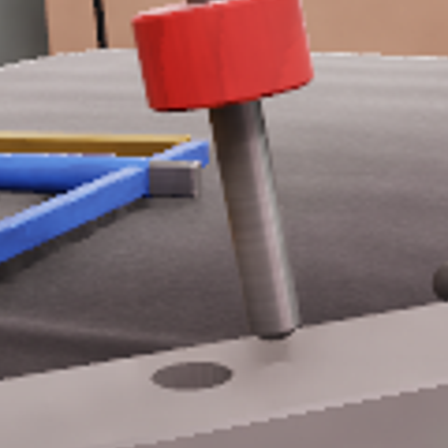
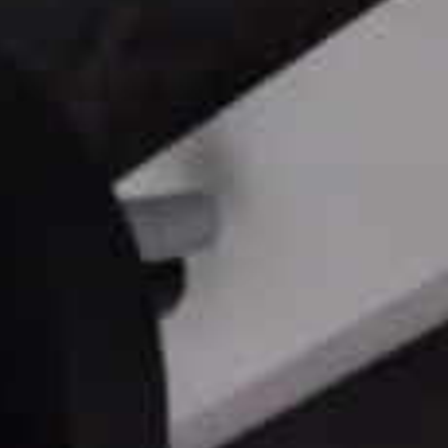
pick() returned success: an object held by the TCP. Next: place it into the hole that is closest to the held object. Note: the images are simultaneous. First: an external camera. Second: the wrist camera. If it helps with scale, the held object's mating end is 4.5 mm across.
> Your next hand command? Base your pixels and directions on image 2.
Tilt the object's rear end 3 deg toward the bottom of the picture and 7 deg toward the viewer, pivoting on its leading end. Shift the object 2.8 mm toward the bottom of the picture and 7.6 mm away from the viewer. Then slide it straight in.
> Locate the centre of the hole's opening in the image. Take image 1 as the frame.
(192, 375)
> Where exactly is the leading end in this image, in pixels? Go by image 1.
(276, 336)
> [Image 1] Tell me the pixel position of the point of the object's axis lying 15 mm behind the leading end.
(245, 165)
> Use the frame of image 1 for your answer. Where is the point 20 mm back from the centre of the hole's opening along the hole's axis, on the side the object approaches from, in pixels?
(177, 140)
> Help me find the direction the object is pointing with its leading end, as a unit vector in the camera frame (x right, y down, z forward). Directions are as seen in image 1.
[0.20, 0.95, 0.26]
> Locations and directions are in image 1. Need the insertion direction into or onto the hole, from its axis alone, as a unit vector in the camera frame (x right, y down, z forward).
[0.07, 0.95, 0.31]
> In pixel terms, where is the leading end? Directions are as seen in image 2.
(205, 220)
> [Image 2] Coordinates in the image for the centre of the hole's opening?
(147, 273)
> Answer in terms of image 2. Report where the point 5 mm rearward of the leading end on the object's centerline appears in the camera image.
(158, 227)
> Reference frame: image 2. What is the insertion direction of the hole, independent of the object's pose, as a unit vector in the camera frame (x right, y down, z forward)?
[0.67, -0.12, 0.74]
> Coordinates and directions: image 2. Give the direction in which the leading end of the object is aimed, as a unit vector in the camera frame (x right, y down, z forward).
[0.76, -0.09, 0.64]
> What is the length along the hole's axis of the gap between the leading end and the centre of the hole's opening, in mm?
2.0
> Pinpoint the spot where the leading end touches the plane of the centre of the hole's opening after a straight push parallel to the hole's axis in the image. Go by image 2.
(221, 216)
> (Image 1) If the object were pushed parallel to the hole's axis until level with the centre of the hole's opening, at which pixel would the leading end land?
(277, 357)
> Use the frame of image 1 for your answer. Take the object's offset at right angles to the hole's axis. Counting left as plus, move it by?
7.3 mm
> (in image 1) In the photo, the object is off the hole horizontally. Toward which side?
The right side
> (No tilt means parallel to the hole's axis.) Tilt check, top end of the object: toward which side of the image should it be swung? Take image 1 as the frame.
Right
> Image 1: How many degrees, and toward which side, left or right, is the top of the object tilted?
7 degrees, left
